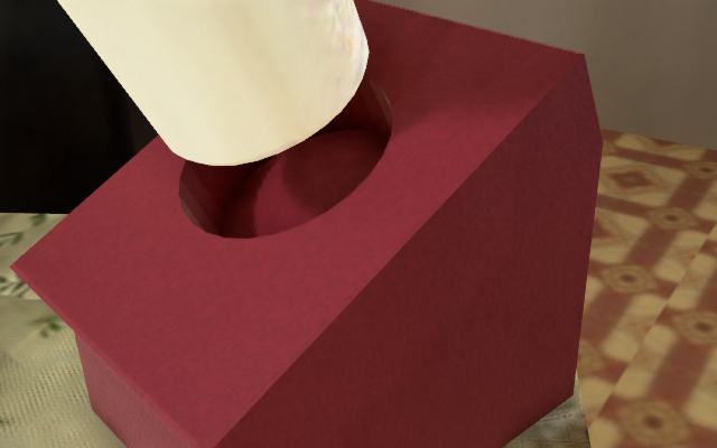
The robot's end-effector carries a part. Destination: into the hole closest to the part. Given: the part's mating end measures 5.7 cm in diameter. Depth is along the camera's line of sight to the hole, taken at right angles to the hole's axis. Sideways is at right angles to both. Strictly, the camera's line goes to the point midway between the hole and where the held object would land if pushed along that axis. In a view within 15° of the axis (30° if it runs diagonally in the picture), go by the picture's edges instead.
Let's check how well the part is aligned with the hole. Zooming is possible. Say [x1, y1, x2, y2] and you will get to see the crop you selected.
[60, 0, 500, 440]
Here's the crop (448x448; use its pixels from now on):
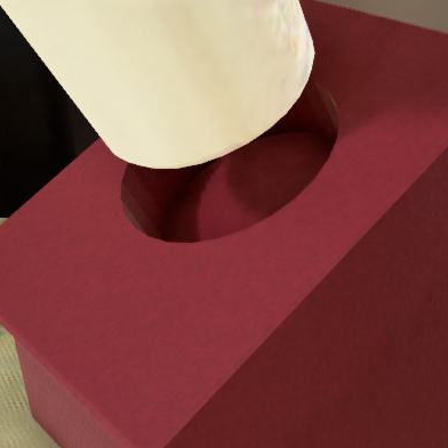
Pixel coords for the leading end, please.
(211,95)
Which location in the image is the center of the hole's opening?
(226,151)
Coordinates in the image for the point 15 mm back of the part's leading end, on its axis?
(184,45)
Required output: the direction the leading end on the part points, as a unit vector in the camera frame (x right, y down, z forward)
[0.35, 0.67, 0.66]
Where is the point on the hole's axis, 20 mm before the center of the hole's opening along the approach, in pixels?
(190,89)
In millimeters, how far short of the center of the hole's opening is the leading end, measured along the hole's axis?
10.4 mm
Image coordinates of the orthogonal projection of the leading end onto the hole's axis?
(208,120)
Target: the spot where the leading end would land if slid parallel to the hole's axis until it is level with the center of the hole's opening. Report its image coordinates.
(228,126)
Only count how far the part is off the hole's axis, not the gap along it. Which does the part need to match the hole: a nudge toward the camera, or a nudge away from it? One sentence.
It needs a nudge toward the camera.
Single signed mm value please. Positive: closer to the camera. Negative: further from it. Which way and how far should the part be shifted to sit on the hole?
8.8
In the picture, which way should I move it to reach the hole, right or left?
left
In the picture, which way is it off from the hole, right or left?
right
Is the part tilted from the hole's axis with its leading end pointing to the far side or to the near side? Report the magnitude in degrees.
2 deg to the near side
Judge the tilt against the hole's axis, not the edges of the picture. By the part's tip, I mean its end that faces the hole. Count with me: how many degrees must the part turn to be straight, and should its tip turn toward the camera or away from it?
2 degrees, away from the camera.
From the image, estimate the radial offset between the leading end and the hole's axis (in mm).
9.5
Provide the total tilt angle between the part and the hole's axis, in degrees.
2
